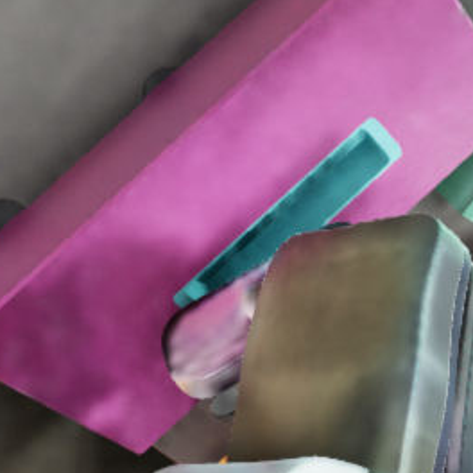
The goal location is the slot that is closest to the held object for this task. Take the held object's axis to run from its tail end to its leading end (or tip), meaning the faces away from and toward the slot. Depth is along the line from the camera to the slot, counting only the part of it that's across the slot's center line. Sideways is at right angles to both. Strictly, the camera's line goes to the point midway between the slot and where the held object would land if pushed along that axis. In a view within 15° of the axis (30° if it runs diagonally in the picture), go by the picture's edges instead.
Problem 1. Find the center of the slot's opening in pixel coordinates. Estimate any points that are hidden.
(289, 224)
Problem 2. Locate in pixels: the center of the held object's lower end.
(258, 275)
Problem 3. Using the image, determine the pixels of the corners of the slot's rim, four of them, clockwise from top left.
(182, 291), (363, 126), (392, 159), (219, 317)
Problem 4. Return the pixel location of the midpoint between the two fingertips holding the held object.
(386, 249)
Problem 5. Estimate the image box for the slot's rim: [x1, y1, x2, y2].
[182, 126, 392, 317]
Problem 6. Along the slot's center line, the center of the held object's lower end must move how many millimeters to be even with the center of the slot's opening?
4.3 mm
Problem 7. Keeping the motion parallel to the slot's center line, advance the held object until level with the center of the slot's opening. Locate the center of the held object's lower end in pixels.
(246, 255)
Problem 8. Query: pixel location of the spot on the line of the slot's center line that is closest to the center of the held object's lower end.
(303, 243)
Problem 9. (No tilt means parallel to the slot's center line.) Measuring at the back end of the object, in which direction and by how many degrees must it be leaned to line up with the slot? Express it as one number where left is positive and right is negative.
-4.8°
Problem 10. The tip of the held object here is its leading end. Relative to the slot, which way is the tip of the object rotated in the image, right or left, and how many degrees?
Right, 4.8 degrees
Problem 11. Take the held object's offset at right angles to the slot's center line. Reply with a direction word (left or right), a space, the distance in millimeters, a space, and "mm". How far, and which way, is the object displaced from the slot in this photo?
left 6.6 mm
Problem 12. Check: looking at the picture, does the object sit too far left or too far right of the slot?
Too far left
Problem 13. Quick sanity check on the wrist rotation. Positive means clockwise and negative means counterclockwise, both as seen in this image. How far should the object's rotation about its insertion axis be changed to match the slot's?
-12.3°
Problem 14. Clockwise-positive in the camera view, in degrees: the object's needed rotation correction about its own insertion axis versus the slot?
-12.3°
